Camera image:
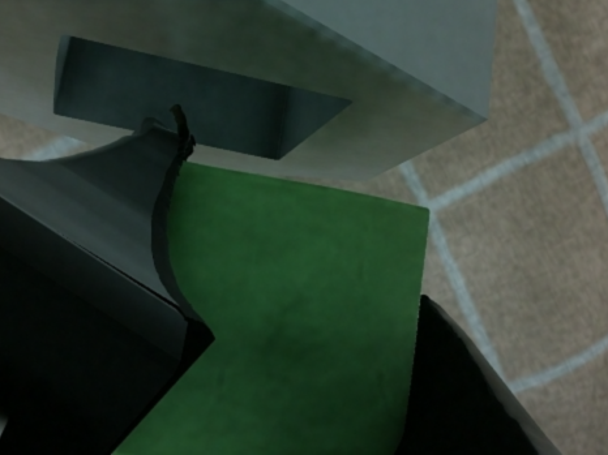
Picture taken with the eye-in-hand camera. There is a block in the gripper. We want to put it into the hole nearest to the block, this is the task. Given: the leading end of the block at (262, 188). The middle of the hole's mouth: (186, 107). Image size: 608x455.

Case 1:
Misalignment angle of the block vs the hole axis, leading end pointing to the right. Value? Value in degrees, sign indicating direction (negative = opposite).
-0.1

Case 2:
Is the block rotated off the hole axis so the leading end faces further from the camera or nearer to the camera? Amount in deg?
Nearer, 4.6°

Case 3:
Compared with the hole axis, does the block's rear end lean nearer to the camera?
No

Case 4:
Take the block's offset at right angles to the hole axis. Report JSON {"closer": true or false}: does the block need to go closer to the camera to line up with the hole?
{"closer": true}

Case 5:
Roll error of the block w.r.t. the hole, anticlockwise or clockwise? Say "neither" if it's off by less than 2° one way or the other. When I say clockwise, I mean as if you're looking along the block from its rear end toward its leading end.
Clockwise

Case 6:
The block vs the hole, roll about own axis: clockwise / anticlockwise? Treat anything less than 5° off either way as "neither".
neither

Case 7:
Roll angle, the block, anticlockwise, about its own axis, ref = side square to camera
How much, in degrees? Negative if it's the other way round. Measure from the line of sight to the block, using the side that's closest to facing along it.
-16.1
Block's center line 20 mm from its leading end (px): (240, 334)
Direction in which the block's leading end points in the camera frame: [0.15, -0.97, 0.19]
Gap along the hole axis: 9.2 mm
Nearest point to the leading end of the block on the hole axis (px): (175, 171)
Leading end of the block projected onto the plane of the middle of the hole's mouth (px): (271, 125)
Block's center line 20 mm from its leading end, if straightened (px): (240, 334)
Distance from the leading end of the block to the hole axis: 12.3 mm
